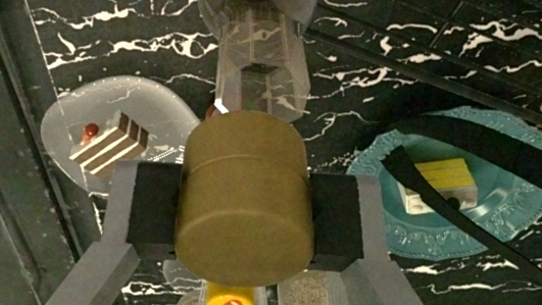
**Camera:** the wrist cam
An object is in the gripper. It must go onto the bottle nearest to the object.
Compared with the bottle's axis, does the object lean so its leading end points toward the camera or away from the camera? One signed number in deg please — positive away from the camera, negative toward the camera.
-5.4
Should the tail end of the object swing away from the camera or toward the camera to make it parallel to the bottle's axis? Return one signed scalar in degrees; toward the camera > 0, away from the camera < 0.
5.4
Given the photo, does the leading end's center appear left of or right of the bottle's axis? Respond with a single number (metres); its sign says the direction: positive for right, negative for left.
-0.005
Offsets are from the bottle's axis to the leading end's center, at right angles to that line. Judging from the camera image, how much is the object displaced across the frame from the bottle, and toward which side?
5 mm toward the left
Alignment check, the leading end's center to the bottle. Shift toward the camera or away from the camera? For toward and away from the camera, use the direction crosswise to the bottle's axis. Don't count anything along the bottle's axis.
Toward
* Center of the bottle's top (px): (262, 96)
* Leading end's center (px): (244, 151)
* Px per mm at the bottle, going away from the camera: 3.2
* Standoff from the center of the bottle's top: 0.008 m
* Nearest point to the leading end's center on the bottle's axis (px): (263, 119)
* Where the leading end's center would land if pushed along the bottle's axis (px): (244, 127)
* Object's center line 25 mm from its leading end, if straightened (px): (245, 241)
